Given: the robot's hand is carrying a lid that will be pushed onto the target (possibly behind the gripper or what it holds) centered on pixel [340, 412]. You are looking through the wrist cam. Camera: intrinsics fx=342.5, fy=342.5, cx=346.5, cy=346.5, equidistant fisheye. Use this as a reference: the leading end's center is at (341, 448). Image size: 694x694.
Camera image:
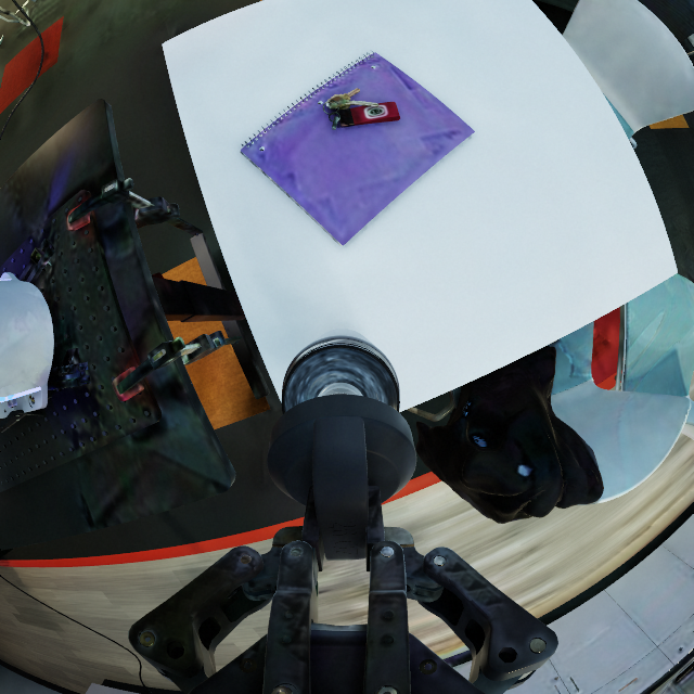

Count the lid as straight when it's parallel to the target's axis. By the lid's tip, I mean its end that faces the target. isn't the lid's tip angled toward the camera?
yes
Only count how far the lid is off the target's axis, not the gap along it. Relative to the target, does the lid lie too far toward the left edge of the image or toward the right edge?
It lies too far toward the right edge.
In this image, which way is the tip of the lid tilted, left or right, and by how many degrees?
Left, 2 degrees
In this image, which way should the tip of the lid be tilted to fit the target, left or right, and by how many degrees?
Right, 2 degrees
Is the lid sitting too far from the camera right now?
Yes
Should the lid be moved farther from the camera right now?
No
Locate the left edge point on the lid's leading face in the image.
(270, 446)
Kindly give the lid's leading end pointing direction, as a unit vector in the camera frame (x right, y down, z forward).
[-0.03, -0.53, 0.85]
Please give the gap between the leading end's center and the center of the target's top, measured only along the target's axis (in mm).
24.0 mm
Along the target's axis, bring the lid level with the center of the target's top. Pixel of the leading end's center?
(341, 433)
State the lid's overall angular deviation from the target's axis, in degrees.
27°
